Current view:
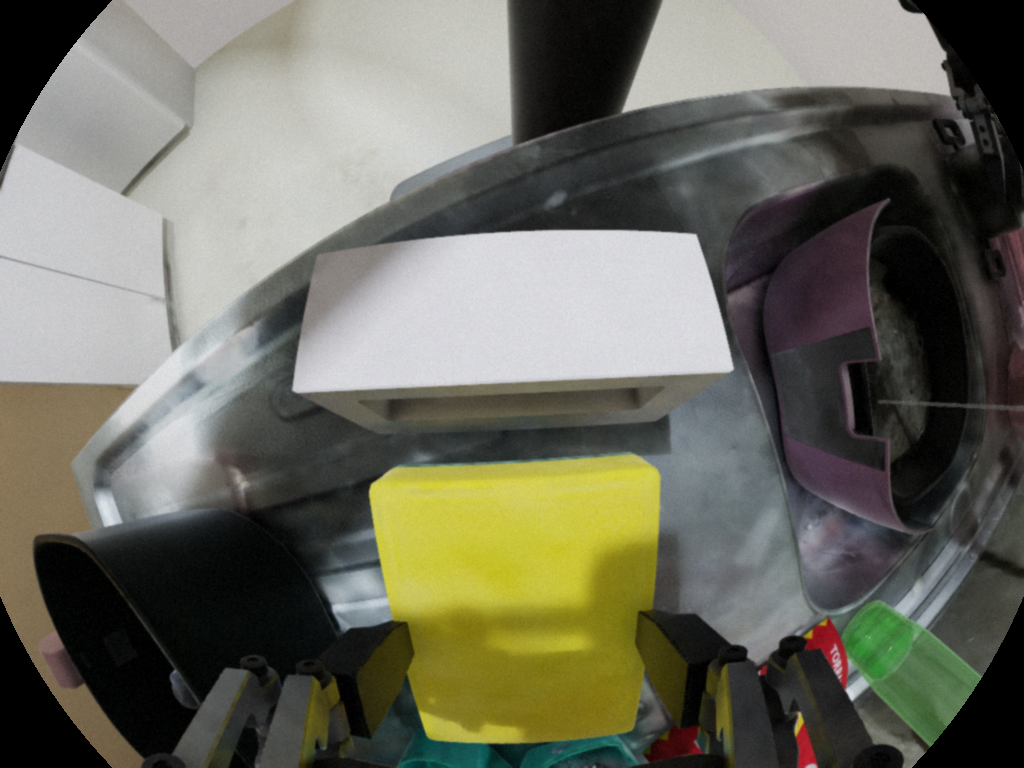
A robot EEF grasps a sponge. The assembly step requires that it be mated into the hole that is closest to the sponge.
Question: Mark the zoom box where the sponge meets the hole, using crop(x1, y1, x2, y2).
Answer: crop(200, 188, 780, 768)
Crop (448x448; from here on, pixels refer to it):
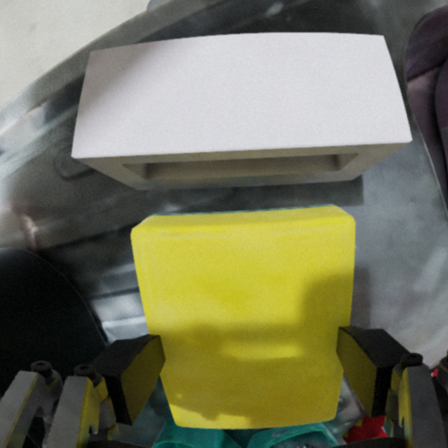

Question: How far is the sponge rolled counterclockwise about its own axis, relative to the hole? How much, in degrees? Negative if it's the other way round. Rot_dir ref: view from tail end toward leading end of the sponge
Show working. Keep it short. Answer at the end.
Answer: Across its leading end, its midline runs from (140, 219) to (345, 208)
Matched to the hole, that would run from (140, 219) to (344, 207)
So it's rolled about 0°
Final answer: 0

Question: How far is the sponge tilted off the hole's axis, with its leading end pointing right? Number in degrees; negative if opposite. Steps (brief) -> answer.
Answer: Leading end at (241, 216)
50 mm back along its center line: (248, 324)
If it were straight, that would be at (247, 342)
The difference has a component of 2.7 px right
At about 2.47 px/mm, that's 2.7 / 2.47 = 1.1 mm
Its tail end leans asin(1.1 / 50) = 1° that way, so its leading end points left
Final answer: -1

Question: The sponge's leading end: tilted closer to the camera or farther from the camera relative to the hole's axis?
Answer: Closer

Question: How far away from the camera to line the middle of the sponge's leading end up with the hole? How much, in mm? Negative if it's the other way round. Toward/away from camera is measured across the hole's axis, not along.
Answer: -0.5
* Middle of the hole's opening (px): (240, 168)
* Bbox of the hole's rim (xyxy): [120, 152, 360, 179]
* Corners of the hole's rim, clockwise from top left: (120, 164), (360, 152), (339, 171), (145, 179)
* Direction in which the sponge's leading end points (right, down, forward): [-0.06, -1.00, -0.03]
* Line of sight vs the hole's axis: 76°
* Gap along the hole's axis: 18.7 mm
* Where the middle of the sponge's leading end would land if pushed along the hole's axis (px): (239, 169)
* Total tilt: 19°
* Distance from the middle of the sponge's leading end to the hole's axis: 0.6 mm
